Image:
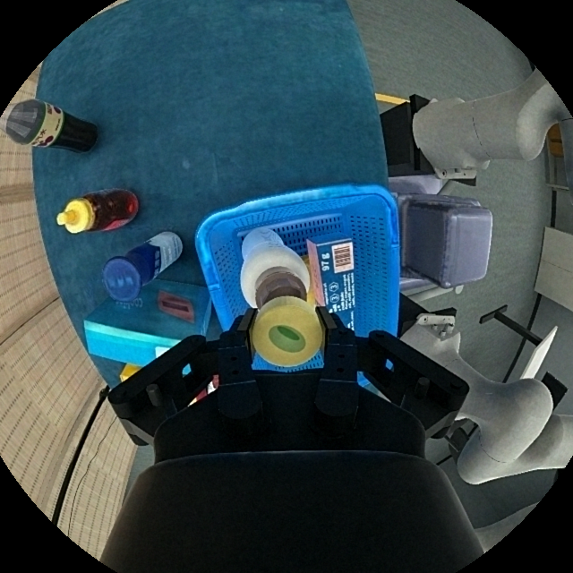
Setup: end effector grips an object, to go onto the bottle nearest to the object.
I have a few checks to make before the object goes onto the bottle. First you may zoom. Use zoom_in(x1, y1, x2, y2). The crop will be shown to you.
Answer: zoom_in(220, 260, 340, 380)
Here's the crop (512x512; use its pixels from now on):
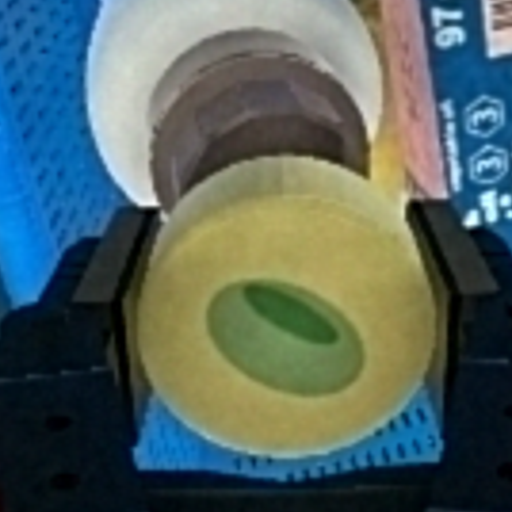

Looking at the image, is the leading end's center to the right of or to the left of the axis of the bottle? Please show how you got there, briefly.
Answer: Leading end at [285, 280], bottle at [276, 198]
Gap along the axis ≈ 27.3 mm
Pushed straight on, it lands at [257, 201]
Its miss has a component of 19.0 px left
Scale that way ≈ 5.77 px/mm
Offset = 19.0 / 5.77 = 3.3 mm
So: Left

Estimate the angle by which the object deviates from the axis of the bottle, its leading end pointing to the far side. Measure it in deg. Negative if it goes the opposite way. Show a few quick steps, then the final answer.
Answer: Leading end at [285, 280]
10 mm back along its center line: [285, 311]
If it were straight, that would be at [297, 316]
The difference has a component of 8.0 px to the near side
At about 5.9 px/mm, that's 8.0 / 5.9 = 1.4 mm
Its rear end leans asin(1.4 / 10) = 8° that way, so its leading end points to the far side
So: +8

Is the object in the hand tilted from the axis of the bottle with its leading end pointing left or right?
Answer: Right

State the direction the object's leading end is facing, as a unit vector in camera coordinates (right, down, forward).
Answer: [-0.01, -0.28, 0.96]

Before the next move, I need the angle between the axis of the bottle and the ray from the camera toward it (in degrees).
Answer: 28

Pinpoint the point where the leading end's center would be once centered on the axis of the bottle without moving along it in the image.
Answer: [307, 277]
